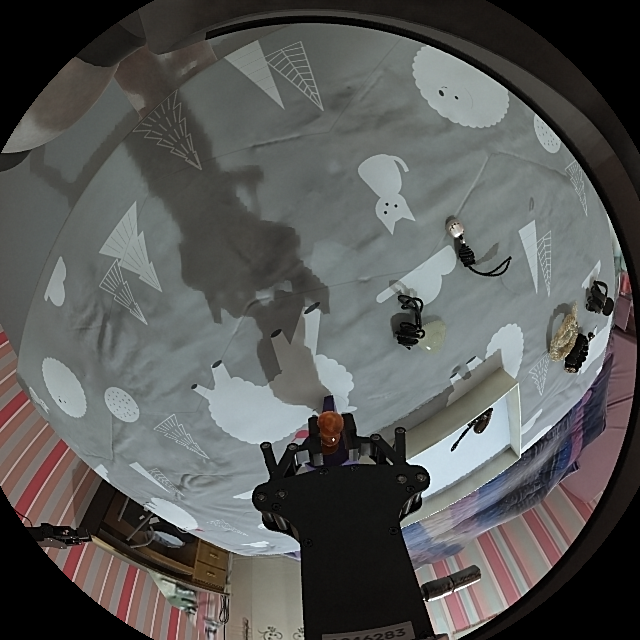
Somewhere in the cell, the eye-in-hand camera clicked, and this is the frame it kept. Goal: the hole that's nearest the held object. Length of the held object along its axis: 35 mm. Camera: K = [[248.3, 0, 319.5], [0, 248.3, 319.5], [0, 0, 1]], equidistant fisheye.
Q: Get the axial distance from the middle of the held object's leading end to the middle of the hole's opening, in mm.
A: 4.2 mm
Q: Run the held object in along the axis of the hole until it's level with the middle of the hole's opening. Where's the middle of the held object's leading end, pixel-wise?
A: [330, 447]
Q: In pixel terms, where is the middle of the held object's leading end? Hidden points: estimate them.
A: [329, 444]
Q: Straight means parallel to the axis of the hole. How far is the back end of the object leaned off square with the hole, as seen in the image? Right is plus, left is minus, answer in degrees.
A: 10.4°
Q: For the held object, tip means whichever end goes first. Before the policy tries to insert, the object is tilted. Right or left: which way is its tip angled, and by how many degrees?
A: Left, 10.4 degrees
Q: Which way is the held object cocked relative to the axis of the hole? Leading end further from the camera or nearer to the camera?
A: further
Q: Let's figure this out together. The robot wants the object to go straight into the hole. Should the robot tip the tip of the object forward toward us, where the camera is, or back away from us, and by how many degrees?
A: Forward toward us, 8.4 degrees.
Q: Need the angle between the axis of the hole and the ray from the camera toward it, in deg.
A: 39.6°
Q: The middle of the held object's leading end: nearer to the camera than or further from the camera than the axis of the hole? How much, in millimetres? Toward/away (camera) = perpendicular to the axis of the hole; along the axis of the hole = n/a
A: nearer, 2.2 mm
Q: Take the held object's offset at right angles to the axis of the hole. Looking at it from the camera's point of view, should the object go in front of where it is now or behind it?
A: behind
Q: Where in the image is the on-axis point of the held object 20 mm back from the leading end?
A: [330, 429]
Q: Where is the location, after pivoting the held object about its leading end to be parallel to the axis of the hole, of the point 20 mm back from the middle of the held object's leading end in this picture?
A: [324, 427]
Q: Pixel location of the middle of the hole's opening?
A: [327, 446]
